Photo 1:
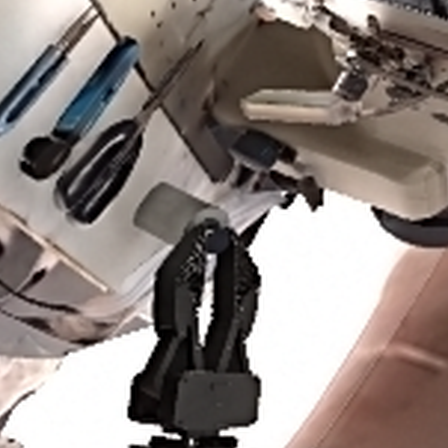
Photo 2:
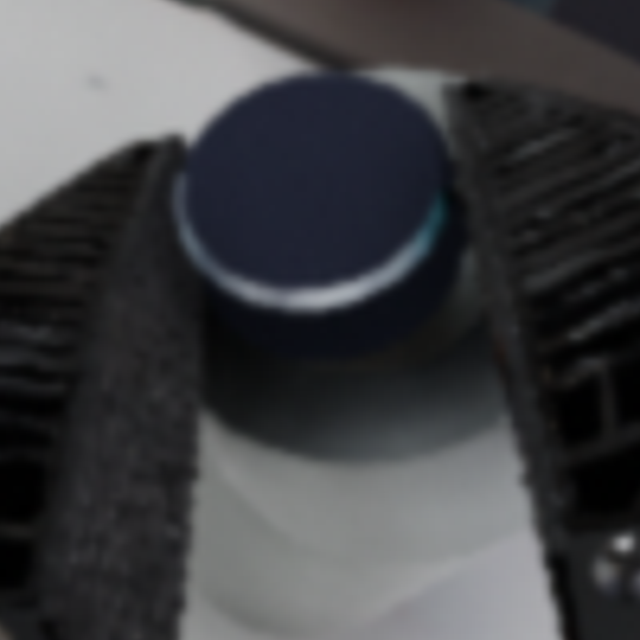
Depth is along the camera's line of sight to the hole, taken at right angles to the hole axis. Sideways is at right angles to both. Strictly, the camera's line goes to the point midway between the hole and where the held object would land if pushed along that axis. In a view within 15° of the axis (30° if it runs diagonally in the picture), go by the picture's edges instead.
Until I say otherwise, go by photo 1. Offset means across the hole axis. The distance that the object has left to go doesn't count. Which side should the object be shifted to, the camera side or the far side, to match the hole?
The far side, 2 mm.
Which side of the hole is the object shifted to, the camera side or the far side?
The camera side, 2 mm.
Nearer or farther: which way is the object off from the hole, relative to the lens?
Nearer
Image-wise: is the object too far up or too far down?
Too far down
